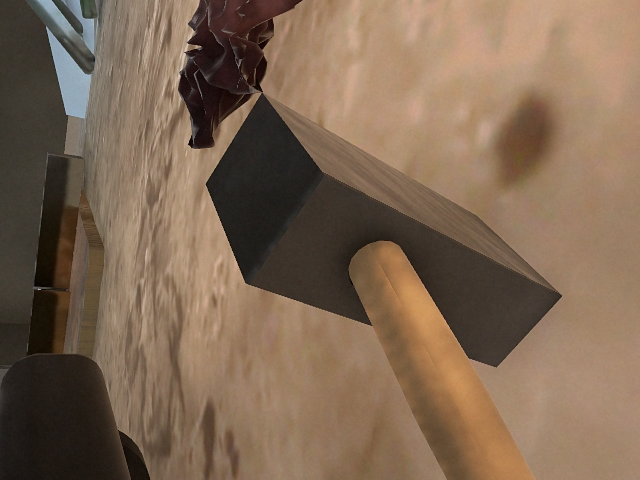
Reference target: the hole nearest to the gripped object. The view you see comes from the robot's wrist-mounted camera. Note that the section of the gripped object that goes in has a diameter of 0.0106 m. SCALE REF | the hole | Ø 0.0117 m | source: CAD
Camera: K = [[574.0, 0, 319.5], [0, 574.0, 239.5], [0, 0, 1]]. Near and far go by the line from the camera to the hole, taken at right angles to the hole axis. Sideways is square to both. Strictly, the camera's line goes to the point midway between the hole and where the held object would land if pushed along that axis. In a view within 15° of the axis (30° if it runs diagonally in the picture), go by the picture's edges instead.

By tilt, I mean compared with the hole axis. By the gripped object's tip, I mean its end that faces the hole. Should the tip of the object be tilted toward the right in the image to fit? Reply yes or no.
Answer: no

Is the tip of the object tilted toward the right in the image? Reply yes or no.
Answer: yes

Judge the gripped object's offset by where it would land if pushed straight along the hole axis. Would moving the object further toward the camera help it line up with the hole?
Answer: No

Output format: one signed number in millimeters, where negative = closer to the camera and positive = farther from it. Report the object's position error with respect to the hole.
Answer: -3.3

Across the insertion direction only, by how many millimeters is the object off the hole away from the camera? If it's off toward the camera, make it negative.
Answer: -3.3 mm
